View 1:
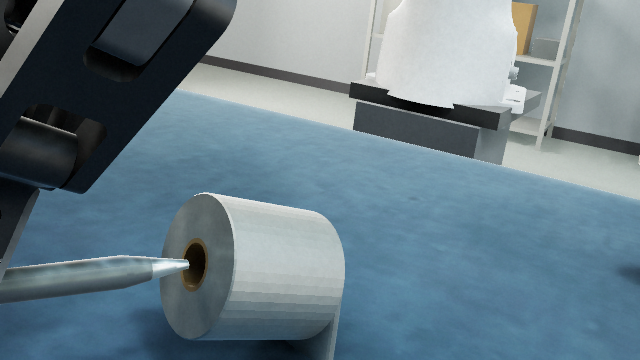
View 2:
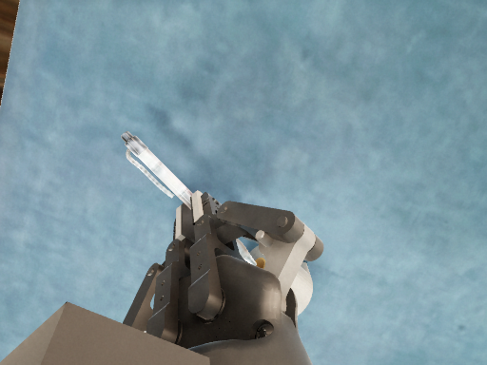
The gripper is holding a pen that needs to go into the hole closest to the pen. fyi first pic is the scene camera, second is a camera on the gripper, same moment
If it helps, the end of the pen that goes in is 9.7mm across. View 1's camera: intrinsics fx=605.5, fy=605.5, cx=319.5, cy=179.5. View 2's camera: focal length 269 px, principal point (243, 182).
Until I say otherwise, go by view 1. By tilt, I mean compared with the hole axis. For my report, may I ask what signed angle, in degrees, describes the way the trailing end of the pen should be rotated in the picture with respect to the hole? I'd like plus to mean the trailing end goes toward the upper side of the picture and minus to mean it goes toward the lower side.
+11°
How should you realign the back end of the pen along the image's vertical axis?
Tilt it up
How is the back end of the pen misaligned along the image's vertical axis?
Tilted down
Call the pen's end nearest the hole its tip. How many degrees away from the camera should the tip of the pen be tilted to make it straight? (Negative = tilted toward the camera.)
6°
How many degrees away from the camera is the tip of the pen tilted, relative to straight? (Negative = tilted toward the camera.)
-6°
